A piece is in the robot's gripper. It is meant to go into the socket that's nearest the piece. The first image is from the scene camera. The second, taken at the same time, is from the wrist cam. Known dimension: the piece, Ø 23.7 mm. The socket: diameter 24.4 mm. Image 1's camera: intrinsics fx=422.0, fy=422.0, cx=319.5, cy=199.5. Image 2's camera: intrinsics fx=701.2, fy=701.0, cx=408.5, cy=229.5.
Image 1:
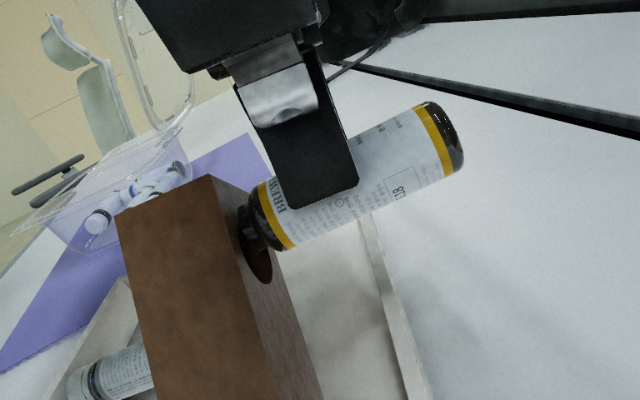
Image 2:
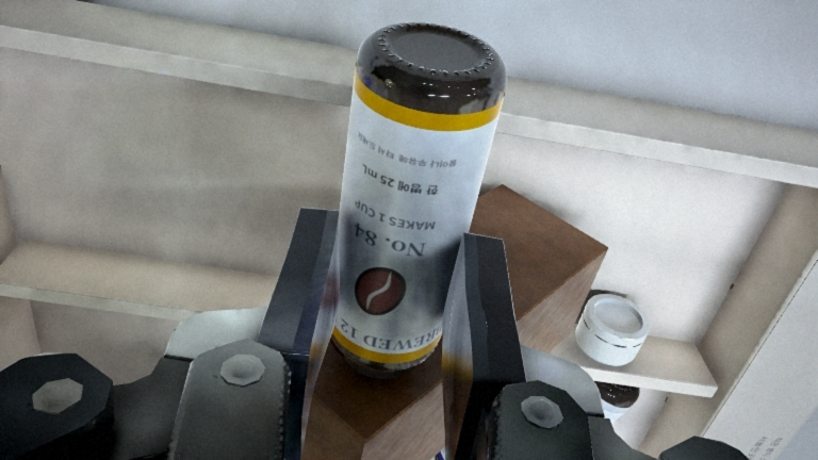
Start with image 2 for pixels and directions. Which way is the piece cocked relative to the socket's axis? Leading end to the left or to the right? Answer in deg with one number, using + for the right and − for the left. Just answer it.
1.5
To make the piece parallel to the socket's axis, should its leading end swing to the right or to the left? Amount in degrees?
1.5° left
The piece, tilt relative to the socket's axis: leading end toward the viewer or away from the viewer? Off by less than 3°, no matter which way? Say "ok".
ok
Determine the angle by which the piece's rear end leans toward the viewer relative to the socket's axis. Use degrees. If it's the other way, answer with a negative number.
2.3
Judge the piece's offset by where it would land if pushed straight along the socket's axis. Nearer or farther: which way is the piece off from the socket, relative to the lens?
Nearer
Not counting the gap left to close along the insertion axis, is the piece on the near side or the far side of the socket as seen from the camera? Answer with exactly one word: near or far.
near
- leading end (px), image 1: [250, 228]
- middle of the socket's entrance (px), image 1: [255, 249]
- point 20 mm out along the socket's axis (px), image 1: [310, 227]
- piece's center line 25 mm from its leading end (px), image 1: [319, 195]
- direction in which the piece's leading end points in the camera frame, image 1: [-0.89, 0.43, 0.14]
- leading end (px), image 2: [380, 349]
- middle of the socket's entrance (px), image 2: [381, 330]
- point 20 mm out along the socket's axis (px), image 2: [396, 262]
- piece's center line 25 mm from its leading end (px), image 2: [396, 262]
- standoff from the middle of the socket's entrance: 2 mm
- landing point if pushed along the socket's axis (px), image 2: [378, 356]
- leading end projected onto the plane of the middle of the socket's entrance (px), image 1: [244, 231]
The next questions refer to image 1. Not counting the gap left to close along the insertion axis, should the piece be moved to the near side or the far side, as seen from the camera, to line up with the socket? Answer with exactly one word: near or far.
far
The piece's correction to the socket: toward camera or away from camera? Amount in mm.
Away from camera, 4 mm.
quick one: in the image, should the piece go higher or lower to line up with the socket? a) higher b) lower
b
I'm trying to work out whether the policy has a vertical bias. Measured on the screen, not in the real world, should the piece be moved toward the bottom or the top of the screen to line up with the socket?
Bottom
